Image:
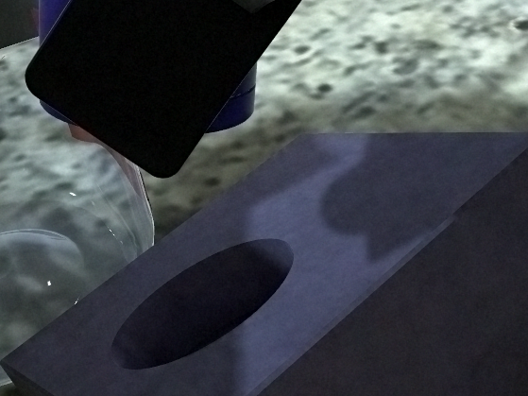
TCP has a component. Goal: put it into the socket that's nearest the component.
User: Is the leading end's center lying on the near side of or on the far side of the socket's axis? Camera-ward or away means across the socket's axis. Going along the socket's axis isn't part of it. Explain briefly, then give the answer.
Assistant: Leading end at (148, 104), socket at (201, 299)
Gap along the axis ≈ 31.6 mm
Pushed straight in, it lands at (257, 285)
Its miss has a component of 16.9 px to the near side
Scale that way ≈ 2.45 px/mm
Offset = 16.9 / 2.45 = 6.9 mm
Answer: near side
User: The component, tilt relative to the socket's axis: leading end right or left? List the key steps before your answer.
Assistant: Leading end at (148, 104)
10 mm back along its center line: (151, 33)
If it were straight, that would be at (111, 41)
The difference has a component of 38.1 px right
At about 7.39 px/mm, that's 38.1 / 7.39 = 5.2 mm
Its back end leans asin(5.2 / 10) = 31° that way, so its leading end points left
Answer: left
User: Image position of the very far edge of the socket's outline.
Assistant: (185, 269)
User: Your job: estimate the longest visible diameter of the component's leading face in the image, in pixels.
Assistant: 214 px
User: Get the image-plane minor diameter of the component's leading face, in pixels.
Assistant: 59 px
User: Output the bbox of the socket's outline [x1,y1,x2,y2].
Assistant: [110, 238, 293, 369]
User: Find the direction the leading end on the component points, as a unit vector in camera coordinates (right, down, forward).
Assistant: [-0.09, 0.94, 0.33]
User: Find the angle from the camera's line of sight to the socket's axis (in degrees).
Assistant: 69°
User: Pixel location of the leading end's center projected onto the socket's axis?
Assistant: (93, 126)
